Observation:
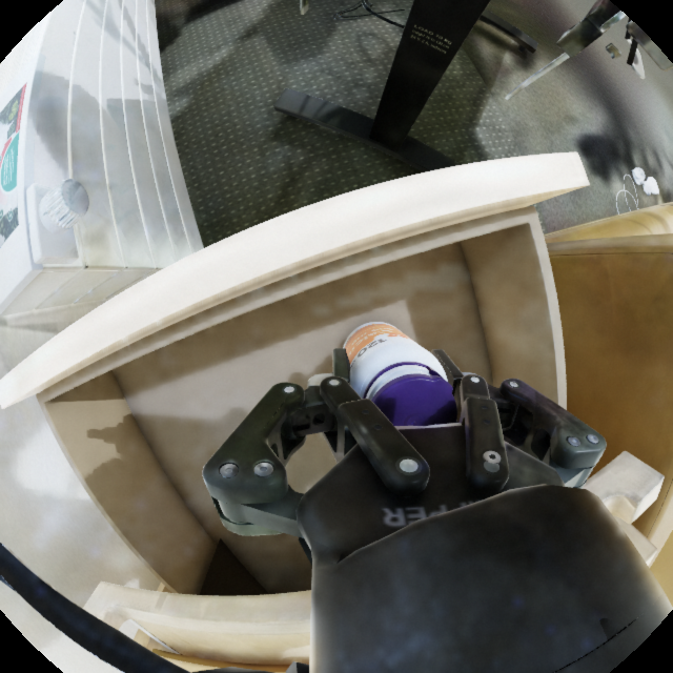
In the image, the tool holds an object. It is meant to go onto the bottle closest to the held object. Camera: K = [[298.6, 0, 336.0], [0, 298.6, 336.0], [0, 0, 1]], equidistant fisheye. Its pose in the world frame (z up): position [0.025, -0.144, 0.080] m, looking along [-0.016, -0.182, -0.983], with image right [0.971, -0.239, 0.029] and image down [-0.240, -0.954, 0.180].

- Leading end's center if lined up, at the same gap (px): [412, 415]
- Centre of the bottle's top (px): [410, 413]
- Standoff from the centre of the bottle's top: 3 mm
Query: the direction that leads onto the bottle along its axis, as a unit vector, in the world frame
[0.00, 0.00, -1.00]
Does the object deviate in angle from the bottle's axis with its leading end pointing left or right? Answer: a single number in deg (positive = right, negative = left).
-0.7
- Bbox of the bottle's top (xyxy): [369, 373, 448, 448]
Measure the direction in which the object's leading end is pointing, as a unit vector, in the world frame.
[-0.01, 0.00, -1.00]
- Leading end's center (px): [411, 417]
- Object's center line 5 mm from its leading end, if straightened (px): [415, 422]
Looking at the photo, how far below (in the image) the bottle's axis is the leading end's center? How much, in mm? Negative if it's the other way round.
1
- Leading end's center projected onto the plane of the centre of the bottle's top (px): [410, 414]
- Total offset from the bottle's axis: 1 mm
